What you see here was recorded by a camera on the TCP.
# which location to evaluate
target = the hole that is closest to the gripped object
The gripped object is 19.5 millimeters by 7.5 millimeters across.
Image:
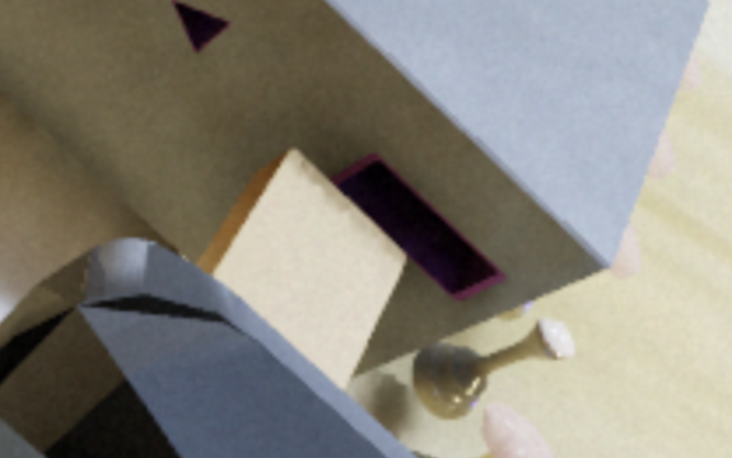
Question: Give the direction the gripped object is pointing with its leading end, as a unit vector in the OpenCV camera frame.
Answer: [0.42, -0.59, 0.69]
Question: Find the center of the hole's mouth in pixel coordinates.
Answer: [416, 228]
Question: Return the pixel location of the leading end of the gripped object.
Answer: [332, 212]
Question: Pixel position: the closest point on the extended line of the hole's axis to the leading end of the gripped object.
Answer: [398, 263]
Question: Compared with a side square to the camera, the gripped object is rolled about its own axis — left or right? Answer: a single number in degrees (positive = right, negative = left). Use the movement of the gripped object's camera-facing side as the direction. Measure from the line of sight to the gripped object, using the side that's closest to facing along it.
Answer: 21
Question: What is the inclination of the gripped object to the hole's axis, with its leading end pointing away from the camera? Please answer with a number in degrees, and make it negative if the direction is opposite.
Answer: 4
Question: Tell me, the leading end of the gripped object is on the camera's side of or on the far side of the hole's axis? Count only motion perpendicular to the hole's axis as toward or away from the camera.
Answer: camera's side
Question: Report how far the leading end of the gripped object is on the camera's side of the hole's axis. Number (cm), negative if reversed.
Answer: 0.23
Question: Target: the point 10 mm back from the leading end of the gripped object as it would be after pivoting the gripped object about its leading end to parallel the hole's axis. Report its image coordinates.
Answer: [298, 270]
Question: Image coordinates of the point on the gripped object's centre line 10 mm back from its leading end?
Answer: [301, 268]
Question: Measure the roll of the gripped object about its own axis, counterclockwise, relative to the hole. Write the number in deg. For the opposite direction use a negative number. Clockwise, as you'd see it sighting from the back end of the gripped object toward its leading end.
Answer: 0
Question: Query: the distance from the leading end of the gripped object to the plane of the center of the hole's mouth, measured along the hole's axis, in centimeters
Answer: 0.61
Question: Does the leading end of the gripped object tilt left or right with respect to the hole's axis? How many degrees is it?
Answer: 1° left
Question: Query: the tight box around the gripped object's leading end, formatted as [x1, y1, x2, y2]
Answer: [255, 143, 410, 278]
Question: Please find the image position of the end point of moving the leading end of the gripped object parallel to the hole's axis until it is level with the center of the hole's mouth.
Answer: [351, 179]
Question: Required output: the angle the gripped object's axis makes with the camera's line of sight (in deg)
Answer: 46
